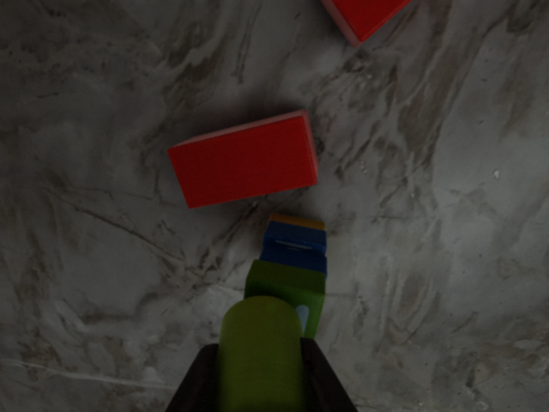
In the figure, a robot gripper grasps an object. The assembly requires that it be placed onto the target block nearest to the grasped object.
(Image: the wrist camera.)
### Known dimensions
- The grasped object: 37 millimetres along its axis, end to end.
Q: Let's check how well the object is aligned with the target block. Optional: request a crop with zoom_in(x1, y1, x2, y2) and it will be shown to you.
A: zoom_in(170, 202, 380, 412)
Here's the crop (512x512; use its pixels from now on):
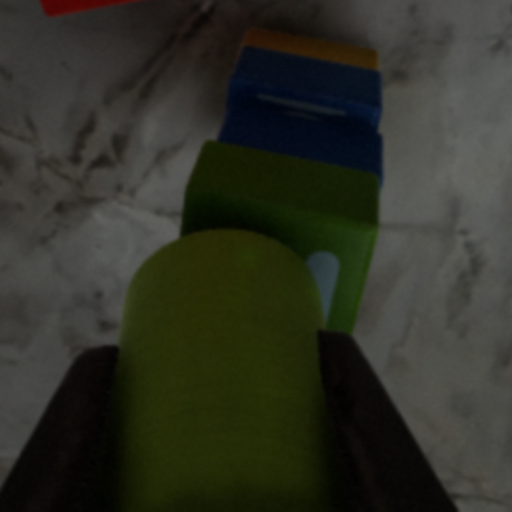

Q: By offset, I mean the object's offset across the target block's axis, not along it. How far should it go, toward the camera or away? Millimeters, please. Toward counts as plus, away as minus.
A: +1 mm

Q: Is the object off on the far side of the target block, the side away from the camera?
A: Yes

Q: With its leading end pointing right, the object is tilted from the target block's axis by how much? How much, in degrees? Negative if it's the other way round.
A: -11.4

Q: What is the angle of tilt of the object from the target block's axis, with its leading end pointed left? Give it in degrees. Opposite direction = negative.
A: 11.4

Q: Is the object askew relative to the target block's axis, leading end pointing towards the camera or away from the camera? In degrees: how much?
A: Away, 2.6°

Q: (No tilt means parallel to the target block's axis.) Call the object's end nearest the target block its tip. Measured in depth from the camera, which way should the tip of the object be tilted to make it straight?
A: Toward the camera

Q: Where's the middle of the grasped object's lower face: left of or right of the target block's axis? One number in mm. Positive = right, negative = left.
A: -6

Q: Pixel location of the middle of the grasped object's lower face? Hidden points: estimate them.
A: [222, 305]

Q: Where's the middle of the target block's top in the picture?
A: [267, 283]

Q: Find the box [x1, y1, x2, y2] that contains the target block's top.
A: [168, 187, 379, 372]

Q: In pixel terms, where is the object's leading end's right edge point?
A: [318, 314]

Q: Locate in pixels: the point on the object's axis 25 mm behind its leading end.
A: [225, 466]

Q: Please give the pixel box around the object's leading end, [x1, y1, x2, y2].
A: [124, 224, 319, 377]

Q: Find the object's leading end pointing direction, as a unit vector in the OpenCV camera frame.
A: [-0.05, -0.37, 0.93]

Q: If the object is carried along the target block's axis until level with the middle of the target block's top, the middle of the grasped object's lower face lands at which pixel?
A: [229, 279]

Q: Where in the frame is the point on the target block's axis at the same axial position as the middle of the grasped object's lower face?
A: [262, 309]
